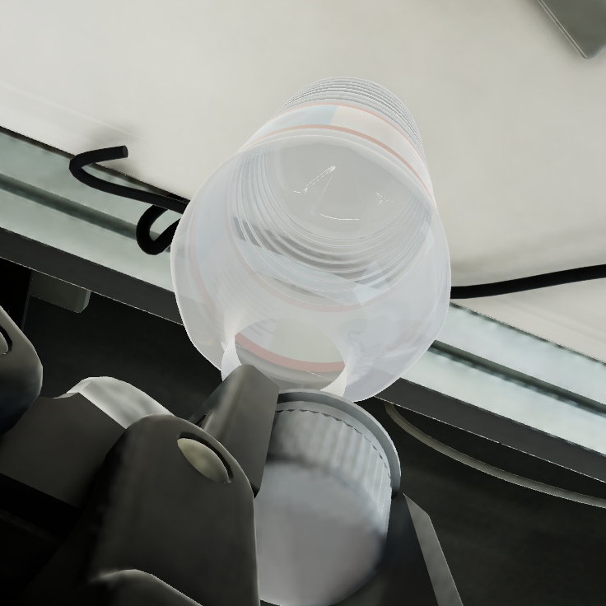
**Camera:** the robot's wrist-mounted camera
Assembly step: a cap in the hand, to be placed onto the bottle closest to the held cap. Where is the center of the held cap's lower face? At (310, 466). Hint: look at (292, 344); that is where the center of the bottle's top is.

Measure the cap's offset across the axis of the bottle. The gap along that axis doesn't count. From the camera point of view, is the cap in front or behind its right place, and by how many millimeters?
Behind, 2.8 mm

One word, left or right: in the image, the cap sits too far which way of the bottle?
right

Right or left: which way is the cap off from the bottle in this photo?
It's off to the right.
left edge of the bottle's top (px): (231, 331)
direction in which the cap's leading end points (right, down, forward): [0.17, -0.42, 0.89]
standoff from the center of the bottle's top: 32.1 mm
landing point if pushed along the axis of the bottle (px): (327, 365)
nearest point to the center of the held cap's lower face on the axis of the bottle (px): (265, 441)
